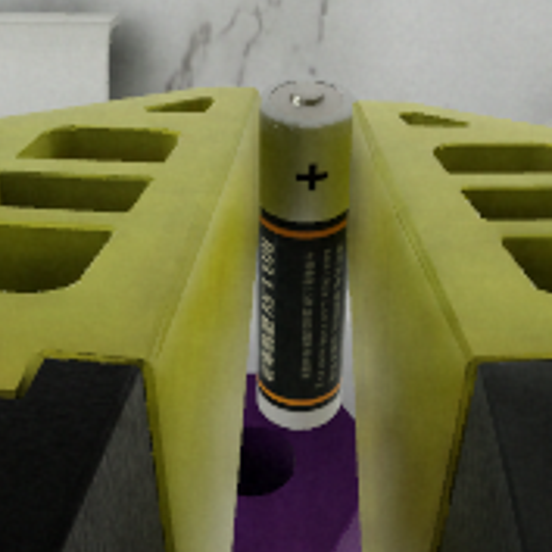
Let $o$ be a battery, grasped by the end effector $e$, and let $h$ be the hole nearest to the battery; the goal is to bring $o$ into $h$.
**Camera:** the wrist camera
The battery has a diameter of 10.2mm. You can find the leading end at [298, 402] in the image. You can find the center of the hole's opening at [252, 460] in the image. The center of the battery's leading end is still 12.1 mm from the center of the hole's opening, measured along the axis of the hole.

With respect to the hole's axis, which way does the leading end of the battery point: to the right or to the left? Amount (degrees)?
Left, 1°

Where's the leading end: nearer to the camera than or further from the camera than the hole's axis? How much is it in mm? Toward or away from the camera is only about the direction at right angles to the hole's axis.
Further, 0.6 mm

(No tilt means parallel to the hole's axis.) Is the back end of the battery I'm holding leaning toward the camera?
No.
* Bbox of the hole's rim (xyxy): [208, 426, 296, 496]
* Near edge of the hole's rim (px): [252, 496]
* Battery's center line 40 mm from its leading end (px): [306, 129]
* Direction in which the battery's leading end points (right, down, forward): [-0.02, 0.90, 0.44]
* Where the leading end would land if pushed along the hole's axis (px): [298, 456]
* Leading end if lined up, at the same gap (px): [249, 406]
